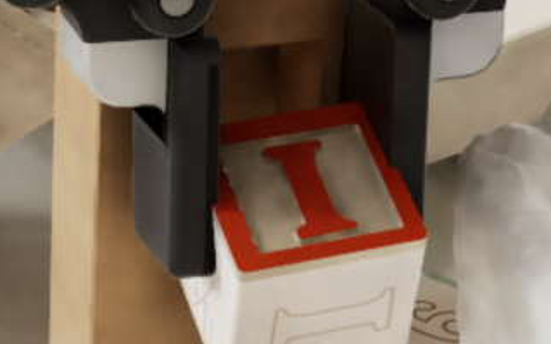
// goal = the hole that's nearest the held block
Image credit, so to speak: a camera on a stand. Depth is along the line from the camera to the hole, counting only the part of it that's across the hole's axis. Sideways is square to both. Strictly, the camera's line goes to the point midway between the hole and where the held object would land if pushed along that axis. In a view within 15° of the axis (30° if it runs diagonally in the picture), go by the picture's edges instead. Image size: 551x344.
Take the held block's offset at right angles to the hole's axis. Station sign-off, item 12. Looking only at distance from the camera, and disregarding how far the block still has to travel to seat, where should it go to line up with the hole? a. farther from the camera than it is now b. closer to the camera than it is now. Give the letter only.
b
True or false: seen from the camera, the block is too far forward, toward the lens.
False
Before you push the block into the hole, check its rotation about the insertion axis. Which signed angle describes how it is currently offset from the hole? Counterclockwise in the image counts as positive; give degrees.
+6°
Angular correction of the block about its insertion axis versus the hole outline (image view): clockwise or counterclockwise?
clockwise
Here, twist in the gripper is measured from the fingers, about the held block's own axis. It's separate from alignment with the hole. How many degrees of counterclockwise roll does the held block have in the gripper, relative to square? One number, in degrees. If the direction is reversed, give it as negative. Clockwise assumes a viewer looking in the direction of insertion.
+5
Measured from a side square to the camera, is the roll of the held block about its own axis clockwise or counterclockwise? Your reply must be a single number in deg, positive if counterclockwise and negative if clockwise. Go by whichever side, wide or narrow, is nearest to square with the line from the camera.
-19
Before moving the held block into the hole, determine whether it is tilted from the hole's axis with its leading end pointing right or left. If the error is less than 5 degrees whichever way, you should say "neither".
Right
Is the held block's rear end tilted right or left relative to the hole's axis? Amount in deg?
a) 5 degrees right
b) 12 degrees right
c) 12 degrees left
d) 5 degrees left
c
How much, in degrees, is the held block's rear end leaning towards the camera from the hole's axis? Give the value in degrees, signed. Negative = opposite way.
-14
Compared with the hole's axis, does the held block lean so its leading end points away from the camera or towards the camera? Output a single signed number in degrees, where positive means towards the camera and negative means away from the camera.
+14
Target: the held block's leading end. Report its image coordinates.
[267, 182]
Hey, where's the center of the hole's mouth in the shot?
[229, 137]
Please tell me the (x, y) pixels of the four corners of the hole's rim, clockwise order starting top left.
[142, 56], [324, 39], [310, 211], [135, 234]
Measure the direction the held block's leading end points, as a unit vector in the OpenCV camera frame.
[-0.34, -0.71, 0.61]
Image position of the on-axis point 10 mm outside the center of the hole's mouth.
[252, 165]
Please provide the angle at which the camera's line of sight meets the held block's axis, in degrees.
50 degrees
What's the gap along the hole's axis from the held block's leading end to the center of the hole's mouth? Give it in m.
0.0066 m
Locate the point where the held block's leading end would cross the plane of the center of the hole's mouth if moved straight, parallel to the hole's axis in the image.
[252, 163]
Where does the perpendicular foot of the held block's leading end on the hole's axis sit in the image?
[244, 155]
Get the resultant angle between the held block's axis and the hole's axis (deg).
18 degrees
